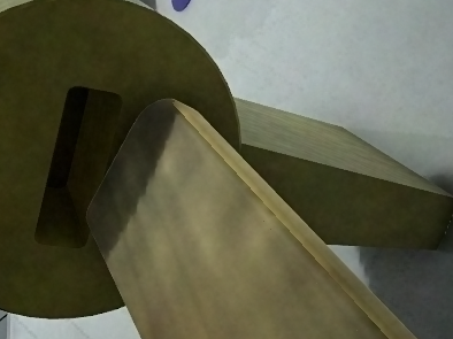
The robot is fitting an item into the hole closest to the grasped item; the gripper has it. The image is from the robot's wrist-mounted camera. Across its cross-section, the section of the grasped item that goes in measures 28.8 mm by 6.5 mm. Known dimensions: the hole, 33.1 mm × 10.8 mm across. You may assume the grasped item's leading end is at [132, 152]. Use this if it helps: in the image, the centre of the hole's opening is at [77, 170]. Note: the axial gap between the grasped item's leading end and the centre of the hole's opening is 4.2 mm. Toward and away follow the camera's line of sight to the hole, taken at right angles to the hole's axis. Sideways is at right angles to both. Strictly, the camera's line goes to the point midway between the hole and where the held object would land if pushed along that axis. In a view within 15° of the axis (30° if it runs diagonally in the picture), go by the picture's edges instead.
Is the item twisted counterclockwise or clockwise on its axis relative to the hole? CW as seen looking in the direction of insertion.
Clockwise

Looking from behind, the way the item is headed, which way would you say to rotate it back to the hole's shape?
Counterclockwise.

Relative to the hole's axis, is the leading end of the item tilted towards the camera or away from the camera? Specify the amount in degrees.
3 deg towards

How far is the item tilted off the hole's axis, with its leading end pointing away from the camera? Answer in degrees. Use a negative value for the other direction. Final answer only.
-3

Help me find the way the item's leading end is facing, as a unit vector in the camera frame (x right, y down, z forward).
[-0.22, -0.35, 0.91]

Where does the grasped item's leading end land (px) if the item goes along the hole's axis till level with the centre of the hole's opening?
[127, 144]
